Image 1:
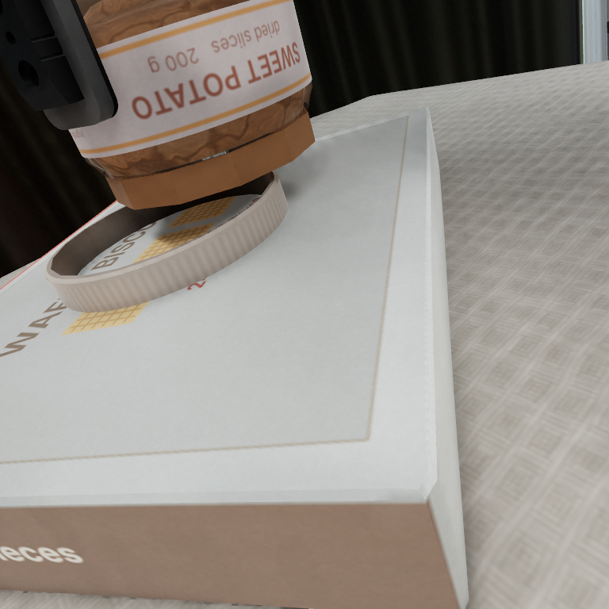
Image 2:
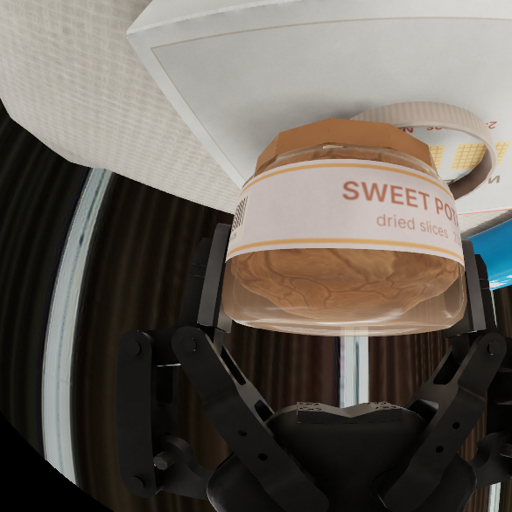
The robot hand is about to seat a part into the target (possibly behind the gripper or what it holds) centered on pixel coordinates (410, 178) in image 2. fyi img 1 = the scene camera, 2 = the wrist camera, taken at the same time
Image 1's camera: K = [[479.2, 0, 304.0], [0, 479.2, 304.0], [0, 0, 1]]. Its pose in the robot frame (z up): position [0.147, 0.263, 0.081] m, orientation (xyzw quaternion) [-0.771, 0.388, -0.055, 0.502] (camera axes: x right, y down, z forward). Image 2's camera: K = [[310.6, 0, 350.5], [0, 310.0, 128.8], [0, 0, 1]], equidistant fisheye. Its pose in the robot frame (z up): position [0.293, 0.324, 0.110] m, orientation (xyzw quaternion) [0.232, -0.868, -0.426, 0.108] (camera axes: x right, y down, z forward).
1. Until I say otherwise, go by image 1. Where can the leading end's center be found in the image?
[217, 165]
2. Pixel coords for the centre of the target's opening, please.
[162, 214]
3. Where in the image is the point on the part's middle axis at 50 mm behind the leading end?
[161, 13]
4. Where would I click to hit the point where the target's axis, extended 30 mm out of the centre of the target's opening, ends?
[119, 126]
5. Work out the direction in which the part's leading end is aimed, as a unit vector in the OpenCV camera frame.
[0.26, 0.82, 0.51]
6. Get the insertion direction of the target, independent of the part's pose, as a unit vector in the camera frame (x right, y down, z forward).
[0.30, 0.82, 0.49]
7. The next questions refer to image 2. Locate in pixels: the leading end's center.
[347, 178]
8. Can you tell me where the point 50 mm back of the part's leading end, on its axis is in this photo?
[344, 297]
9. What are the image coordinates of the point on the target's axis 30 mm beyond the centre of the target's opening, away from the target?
[416, 240]
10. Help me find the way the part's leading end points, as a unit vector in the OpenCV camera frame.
[0.01, -0.76, 0.65]
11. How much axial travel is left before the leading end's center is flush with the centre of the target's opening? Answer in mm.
4.9 mm
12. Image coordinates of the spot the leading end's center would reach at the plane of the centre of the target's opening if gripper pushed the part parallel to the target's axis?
[347, 168]
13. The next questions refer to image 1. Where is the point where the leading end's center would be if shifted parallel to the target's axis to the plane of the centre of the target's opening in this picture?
[222, 177]
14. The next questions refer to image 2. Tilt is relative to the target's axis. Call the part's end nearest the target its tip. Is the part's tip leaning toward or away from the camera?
It's leaning away from the camera.
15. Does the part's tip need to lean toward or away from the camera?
It needs to lean toward the camera.
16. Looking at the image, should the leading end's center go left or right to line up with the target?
Right
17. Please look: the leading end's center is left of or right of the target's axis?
Left
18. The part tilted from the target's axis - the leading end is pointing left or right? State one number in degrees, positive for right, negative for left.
0
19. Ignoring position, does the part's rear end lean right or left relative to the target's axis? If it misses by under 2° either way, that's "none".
none
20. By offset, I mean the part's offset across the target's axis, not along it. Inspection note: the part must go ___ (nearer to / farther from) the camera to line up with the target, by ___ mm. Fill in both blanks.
Farther from, 12.4 mm
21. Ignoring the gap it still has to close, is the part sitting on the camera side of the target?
Yes
